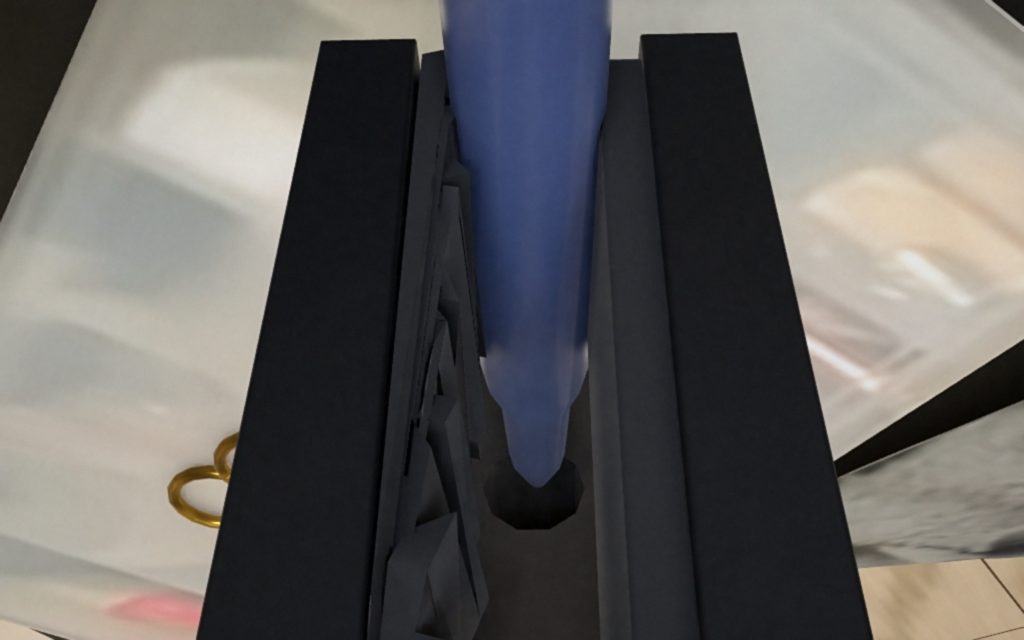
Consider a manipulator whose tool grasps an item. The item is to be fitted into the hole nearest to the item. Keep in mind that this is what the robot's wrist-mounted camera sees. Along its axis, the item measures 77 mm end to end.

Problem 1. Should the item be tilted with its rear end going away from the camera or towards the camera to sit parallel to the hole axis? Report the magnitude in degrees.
away, 13°
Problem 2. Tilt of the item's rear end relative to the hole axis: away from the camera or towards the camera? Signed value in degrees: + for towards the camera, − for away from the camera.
13
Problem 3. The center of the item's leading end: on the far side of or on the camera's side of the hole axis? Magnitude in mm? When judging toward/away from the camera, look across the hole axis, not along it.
camera's side, 0.2 mm
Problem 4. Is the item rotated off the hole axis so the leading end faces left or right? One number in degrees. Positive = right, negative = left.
0
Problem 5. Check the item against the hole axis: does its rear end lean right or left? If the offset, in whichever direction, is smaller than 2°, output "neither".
neither
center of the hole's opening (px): x=533, y=488
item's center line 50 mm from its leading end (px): x=531, y=216
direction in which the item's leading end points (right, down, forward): [0.03, 0.52, 0.86]
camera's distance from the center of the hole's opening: 12.3 cm
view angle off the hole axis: 35°
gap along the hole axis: 1.9 mm
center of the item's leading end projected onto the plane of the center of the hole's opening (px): x=537, y=489
